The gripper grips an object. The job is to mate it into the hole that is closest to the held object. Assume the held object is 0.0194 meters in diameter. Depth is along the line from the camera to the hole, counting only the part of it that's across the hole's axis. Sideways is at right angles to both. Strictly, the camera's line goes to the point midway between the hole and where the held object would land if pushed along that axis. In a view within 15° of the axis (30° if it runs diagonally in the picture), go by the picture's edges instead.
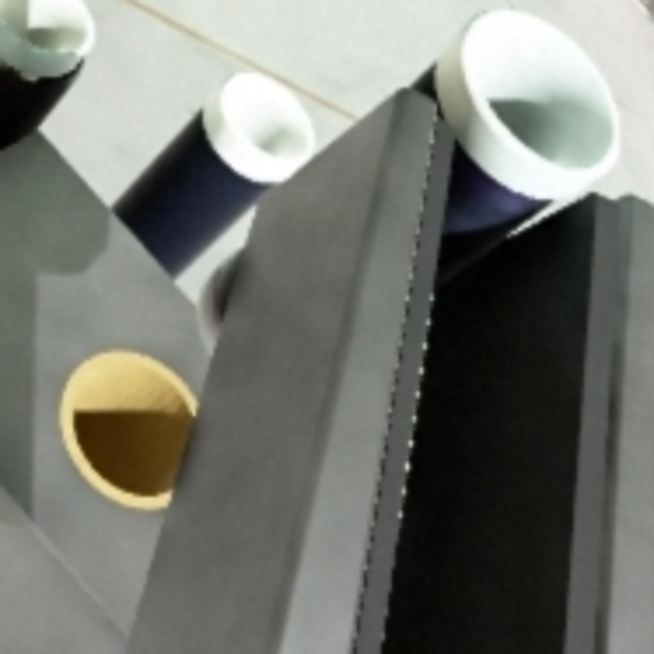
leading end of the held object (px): x=263, y=325
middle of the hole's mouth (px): x=137, y=427
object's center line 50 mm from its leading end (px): x=498, y=127
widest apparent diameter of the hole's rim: 143 px
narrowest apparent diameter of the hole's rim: 115 px
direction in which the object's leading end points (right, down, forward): [-0.52, 0.50, 0.70]
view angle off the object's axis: 37°
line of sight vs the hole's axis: 39°
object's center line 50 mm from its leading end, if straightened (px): x=534, y=106
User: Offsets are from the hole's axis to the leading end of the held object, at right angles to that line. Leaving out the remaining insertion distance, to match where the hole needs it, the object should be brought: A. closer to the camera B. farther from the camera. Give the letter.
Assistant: A
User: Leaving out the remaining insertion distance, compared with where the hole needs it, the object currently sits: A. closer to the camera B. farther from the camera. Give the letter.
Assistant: B
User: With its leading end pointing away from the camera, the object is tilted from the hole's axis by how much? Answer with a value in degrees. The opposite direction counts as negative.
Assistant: 9
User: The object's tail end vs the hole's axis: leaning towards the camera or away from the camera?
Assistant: towards
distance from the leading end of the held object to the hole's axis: 1.7 mm
